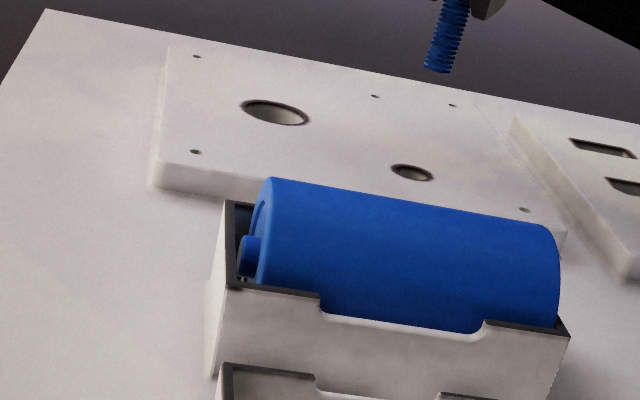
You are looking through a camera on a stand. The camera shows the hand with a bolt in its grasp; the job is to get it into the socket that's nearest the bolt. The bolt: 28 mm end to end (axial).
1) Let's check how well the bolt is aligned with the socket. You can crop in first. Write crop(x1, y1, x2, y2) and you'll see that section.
crop(300, 0, 620, 320)
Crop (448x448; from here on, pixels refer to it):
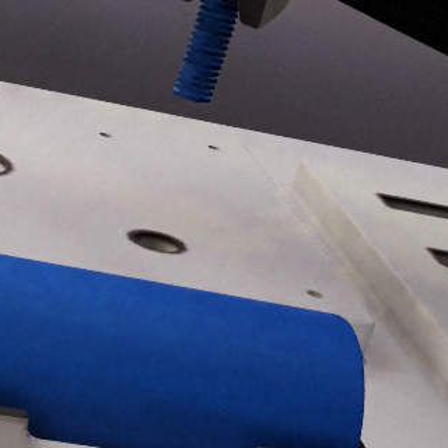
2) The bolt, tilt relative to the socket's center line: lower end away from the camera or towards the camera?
Towards
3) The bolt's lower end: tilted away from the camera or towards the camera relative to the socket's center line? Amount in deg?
Towards, 6°
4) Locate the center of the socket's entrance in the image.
(157, 241)
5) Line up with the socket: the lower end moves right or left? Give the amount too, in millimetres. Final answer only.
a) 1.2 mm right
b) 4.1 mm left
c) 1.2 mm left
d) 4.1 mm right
a
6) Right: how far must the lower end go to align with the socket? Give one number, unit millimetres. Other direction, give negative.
1.2
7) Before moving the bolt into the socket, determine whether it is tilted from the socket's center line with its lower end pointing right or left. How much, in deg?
Left, 2°
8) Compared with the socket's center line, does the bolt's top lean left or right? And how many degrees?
Right, 2°
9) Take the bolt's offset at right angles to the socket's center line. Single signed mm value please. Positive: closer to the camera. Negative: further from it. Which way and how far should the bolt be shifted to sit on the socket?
-2.6
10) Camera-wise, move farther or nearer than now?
Farther
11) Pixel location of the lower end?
(190, 98)
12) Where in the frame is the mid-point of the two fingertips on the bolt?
(218, 5)
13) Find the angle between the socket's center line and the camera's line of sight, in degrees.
71°
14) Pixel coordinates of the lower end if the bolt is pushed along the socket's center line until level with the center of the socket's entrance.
(150, 244)
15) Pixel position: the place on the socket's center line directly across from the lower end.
(197, 96)
